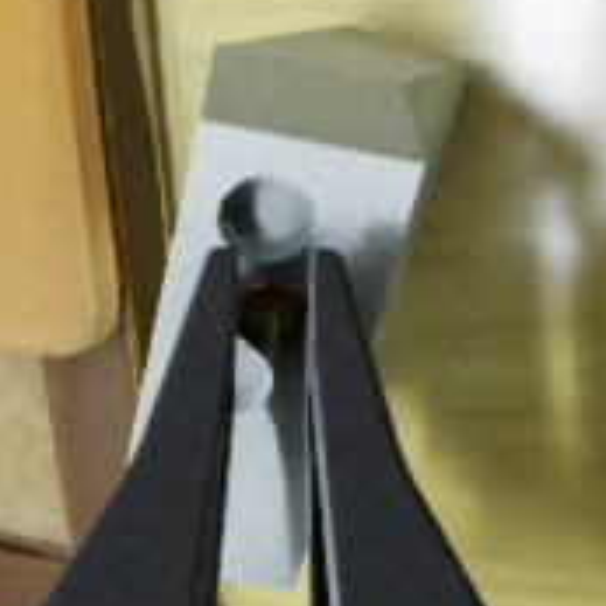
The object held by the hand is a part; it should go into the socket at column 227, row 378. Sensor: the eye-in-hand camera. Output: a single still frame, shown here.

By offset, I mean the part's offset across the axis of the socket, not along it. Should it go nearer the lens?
No

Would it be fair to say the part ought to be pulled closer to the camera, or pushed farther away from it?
pushed

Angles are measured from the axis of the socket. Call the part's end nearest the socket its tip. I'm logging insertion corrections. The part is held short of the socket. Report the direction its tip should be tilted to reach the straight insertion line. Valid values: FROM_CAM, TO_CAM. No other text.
FROM_CAM

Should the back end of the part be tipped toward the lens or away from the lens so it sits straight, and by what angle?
Toward the lens, 9.1°
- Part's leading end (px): [272, 306]
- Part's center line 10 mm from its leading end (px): [271, 357]
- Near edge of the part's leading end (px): [274, 275]
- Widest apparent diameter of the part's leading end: 78 px
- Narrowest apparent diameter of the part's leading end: 59 px
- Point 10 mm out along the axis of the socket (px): [224, 421]
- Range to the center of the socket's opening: 15.4 cm
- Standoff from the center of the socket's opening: 3 mm
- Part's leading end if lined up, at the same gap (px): [226, 391]
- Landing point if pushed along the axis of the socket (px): [272, 294]
